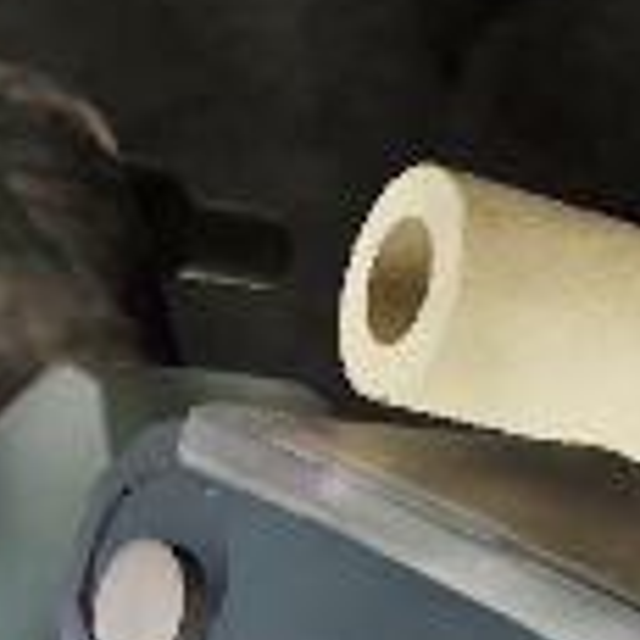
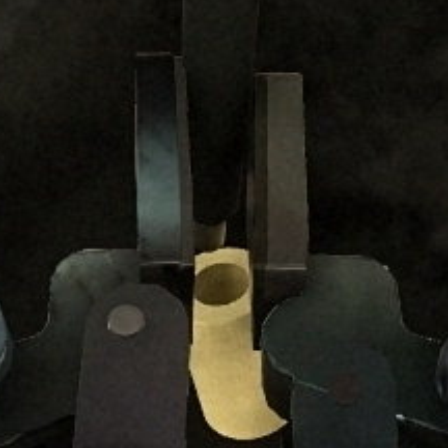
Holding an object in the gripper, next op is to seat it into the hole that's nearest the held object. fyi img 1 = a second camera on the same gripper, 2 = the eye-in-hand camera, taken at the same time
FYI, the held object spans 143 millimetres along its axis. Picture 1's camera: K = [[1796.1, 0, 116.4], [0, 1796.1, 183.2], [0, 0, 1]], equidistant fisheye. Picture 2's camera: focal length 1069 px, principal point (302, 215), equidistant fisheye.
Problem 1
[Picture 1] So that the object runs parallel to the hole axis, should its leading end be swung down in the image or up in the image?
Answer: down
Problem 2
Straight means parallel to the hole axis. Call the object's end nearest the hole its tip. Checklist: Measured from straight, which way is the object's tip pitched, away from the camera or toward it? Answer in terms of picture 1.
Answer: The tip is pitched 22.1° away from the camera.
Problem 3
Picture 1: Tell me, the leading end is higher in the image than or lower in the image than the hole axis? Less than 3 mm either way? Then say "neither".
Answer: neither
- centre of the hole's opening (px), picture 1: (398, 280)
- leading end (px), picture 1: (265, 249)
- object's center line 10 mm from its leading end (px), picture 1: (172, 233)
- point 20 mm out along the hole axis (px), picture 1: (176, 220)
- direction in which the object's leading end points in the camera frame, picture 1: [0.76, 0.15, 0.63]
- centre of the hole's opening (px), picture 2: (220, 284)
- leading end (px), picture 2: (207, 237)
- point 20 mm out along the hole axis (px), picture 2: (199, 202)
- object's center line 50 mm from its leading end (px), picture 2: (217, 58)
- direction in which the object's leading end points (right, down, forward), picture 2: [-0.10, 0.51, 0.85]
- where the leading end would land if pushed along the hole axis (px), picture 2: (220, 286)
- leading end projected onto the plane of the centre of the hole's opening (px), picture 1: (399, 285)
